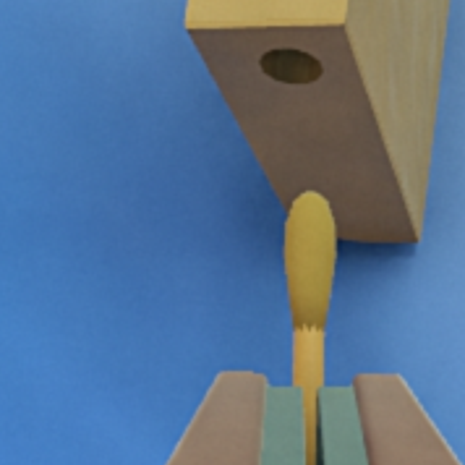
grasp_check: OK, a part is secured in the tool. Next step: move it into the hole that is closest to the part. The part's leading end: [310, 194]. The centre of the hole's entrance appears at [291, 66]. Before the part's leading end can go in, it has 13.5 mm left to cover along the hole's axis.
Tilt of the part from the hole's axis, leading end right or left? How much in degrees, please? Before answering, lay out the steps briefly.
Leading end at [310, 194]
20 mm back along its center line: [308, 402]
If it were straight, that would be at [282, 400]
The difference has a component of 25.5 px right
At about 11.01 px/mm, that's 25.5 / 11.01 = 2.3 mm
Its back end leans asin(2.3 / 20) = 7° that way, so its leading end points left
Answer: Left, 7°
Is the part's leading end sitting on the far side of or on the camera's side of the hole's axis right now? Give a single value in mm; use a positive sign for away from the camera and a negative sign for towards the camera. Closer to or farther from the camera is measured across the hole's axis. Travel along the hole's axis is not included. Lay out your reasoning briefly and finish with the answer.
Leading end at [310, 194], hole at [291, 66]
Gap along the axis ≈ 13.5 mm
Pushed straight in, it lands at [328, 62]
Its miss has a component of 10.4 px towards the camera
Scale that way ≈ 5.77 px/mm
Offset = 10.4 / 5.77 = 1.8 mm
Answer: -1.8
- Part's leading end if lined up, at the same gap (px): [272, 197]
